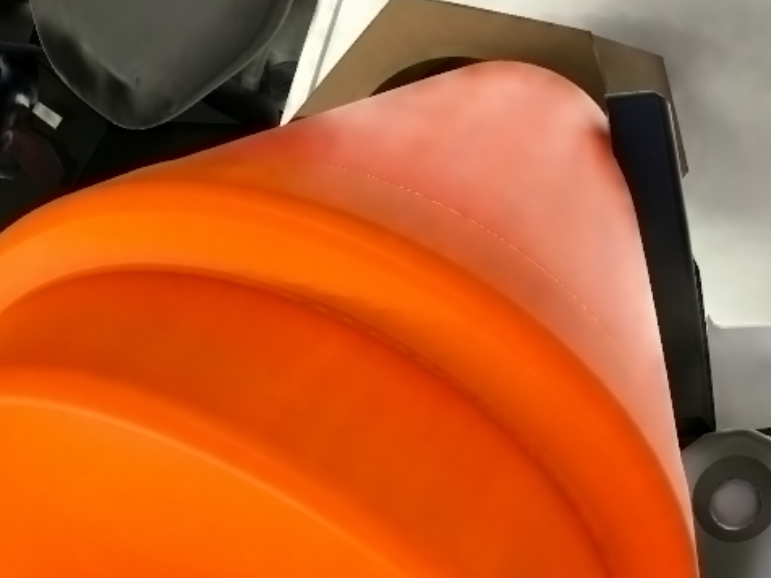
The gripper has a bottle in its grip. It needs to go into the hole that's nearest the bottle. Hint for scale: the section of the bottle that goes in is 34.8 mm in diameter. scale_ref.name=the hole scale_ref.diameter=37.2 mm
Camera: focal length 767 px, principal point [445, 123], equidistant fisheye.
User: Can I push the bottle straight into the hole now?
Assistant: Not yet. Move the bottle 8 mm left and 1 mm down in the image. Then push it straight in.
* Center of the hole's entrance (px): [456, 178]
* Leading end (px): [504, 182]
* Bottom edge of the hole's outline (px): [456, 293]
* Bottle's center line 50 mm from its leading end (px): [432, 304]
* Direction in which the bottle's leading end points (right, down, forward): [0.19, -0.12, 0.97]

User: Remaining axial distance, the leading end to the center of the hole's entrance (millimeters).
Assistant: Can't tell exactly when looking along the axis: about 0 to 10 mm. A look from the side would settle it.
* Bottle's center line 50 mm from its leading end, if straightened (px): [435, 295]
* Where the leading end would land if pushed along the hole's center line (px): [508, 174]
